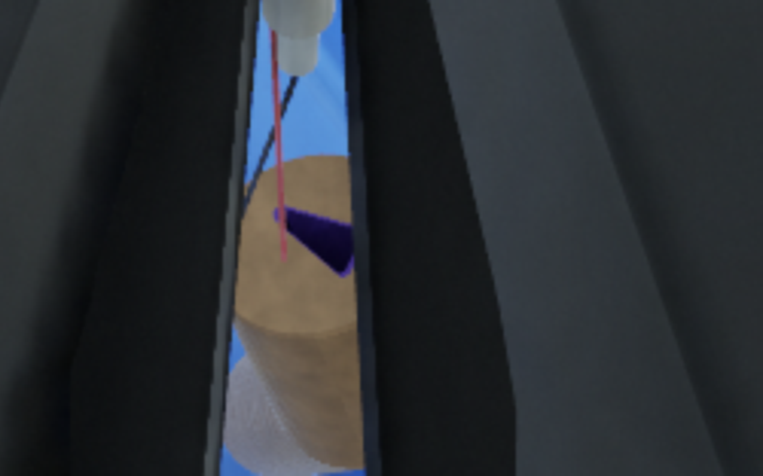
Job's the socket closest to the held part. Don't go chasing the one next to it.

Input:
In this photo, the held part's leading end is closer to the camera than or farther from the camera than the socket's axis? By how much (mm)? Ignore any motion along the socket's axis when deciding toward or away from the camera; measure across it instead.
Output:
5.8 mm closer
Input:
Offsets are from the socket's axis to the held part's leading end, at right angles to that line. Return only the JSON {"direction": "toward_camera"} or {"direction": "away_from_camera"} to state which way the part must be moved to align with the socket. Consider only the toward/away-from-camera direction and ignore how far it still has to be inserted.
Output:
{"direction": "away_from_camera"}
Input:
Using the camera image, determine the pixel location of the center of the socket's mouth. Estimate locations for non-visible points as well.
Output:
(311, 241)
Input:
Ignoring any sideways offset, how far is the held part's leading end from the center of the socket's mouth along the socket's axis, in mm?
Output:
9.8 mm
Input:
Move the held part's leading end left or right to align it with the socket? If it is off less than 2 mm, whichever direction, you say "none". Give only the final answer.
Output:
right
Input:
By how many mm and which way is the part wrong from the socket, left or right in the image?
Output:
3.8 mm left
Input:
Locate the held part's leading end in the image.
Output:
(258, 249)
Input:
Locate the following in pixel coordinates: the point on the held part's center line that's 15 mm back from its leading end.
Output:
(257, 133)
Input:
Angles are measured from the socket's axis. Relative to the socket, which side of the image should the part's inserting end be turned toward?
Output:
Right
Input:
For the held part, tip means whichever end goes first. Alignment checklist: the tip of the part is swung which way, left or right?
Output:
left
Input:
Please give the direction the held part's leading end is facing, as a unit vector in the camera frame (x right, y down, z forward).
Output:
[0.02, 0.64, 0.77]
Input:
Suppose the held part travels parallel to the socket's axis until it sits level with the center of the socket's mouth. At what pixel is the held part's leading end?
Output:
(289, 321)
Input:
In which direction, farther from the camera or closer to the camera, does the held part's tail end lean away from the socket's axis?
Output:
closer
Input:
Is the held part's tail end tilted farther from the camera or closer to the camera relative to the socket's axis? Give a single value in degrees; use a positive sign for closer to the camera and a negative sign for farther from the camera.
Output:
7
